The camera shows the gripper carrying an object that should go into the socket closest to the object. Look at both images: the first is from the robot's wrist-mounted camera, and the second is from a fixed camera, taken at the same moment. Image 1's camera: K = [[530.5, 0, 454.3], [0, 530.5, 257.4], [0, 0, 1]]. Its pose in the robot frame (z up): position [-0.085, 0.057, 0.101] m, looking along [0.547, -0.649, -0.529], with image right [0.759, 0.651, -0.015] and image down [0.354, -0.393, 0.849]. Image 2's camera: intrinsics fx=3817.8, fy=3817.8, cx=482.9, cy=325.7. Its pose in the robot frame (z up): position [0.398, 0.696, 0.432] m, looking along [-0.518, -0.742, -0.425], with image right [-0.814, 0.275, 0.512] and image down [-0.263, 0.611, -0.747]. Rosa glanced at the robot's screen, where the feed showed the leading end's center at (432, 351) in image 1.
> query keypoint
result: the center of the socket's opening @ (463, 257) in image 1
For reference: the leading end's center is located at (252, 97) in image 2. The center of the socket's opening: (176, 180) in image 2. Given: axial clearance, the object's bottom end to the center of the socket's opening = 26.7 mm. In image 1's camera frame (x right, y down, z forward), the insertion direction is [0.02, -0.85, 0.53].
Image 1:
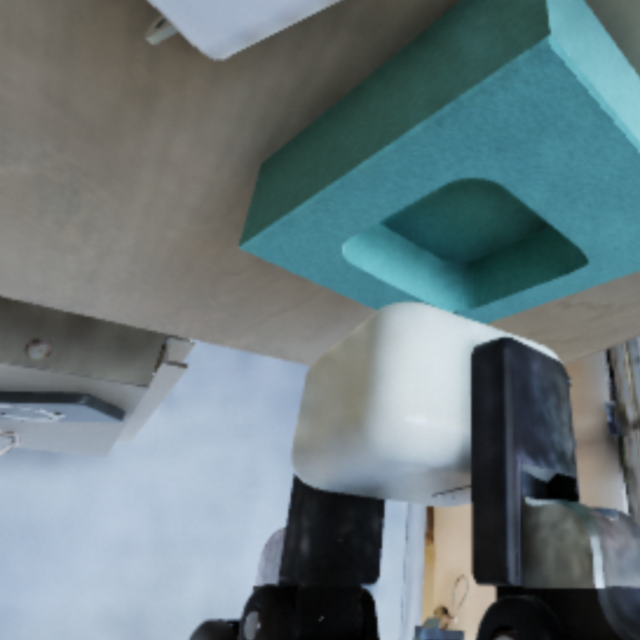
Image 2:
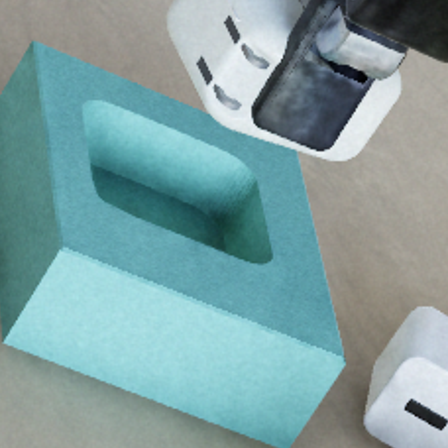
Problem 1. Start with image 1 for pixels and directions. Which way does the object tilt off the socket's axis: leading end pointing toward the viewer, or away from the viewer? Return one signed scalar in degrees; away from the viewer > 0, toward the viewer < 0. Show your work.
Leading end at (432, 351)
20 mm back along its center line: (427, 442)
If it were straight, that would be at (429, 443)
The difference has a component of 0.7 px toward the viewer
At about 1.14 px/mm, that's 0.7 / 1.14 = 0.6 mm
Its rear end leans asin(0.6 / 20) = 2° that way, so its leading end points away from the viewer
=> 2
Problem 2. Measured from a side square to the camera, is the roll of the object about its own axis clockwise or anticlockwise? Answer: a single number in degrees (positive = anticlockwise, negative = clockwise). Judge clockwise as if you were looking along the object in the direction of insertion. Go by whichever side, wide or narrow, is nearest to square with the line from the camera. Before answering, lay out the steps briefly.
Across its leading end, its midline runs from (351, 326) to (501, 372)
Square to the camera, that would run from (343, 347) to (521, 356)
So it's rolled about 32° clockwise
=> -32
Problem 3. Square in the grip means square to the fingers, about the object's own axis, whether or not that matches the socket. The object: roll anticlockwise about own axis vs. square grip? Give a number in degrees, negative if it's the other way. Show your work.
Across its leading end, its midline runs from (351, 326) to (501, 372)
Square in the fingers, that would run from (364, 319) to (488, 377)
So it's rolled about 14° anticlockwise
=> 14
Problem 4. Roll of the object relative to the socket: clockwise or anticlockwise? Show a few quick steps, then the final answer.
Across its leading end, its midline runs from (351, 326) to (501, 372)
Matched to the socket, that would run from (364, 319) to (488, 377)
So it's rolled about 14° anticlockwise
=> anticlockwise
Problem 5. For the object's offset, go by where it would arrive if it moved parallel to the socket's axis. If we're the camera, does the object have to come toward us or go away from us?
away from us
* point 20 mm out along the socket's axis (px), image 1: (463, 329)
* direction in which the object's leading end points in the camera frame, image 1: [0.03, -0.83, 0.56]
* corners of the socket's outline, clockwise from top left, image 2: (79, 90), (253, 162), (276, 273), (95, 200)
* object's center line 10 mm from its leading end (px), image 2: (273, 66)
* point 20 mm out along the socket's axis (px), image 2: (216, 117)
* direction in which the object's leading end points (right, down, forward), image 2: [-0.54, 0.73, 0.42]
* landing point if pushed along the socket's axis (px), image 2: (198, 182)
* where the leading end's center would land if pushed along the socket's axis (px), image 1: (436, 252)
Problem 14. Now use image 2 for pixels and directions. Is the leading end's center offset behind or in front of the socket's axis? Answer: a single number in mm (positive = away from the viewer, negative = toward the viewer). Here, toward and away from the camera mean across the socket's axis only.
5.6
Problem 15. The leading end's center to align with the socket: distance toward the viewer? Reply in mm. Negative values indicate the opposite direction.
5.6
